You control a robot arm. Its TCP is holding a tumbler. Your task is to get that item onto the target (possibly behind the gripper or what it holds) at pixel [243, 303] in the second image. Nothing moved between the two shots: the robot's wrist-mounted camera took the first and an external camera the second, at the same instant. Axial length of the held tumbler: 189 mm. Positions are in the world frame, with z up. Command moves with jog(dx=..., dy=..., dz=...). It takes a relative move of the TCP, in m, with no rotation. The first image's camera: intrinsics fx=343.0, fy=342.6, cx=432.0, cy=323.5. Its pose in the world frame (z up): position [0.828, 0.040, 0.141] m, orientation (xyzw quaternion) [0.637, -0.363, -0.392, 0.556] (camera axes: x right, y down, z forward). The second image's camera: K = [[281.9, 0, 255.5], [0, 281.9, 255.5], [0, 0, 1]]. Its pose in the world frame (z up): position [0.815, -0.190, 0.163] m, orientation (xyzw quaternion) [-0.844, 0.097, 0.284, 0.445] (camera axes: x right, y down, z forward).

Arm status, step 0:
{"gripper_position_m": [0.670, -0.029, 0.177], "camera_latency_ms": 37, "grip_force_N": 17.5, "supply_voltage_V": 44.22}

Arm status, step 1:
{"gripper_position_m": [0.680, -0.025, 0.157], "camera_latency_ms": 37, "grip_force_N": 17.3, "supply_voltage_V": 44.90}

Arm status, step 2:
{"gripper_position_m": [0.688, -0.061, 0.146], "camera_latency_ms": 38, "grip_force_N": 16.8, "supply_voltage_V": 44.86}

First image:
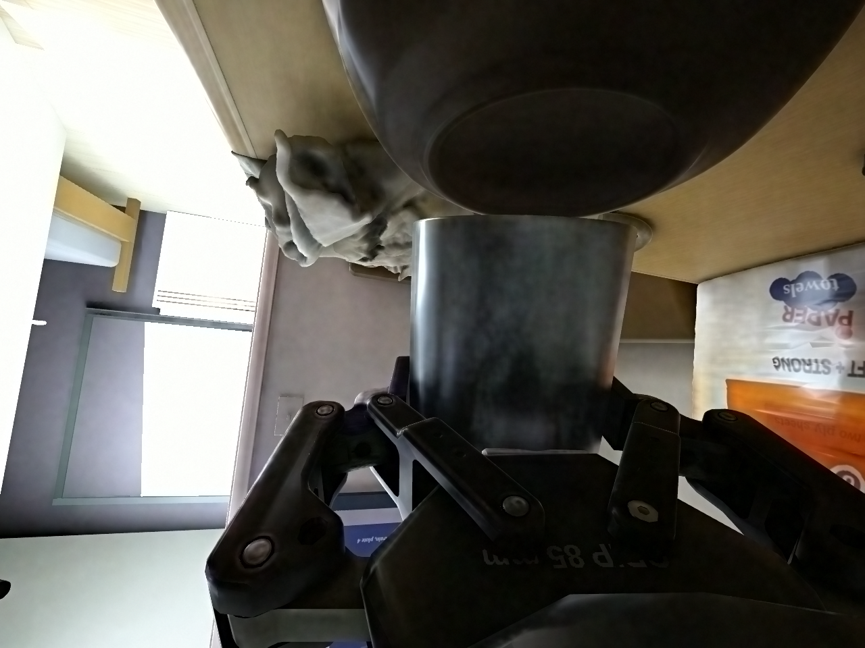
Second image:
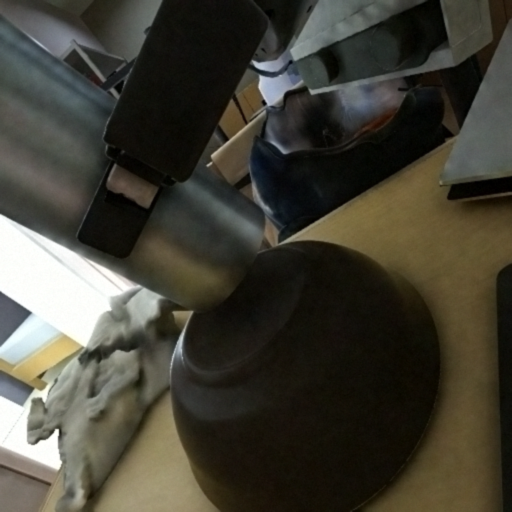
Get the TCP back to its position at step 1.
jog(dx=-0.008, dy=0.036, dz=0.011)
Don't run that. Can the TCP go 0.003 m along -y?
jog(dx=0.000, dy=-0.003, dz=0.000)
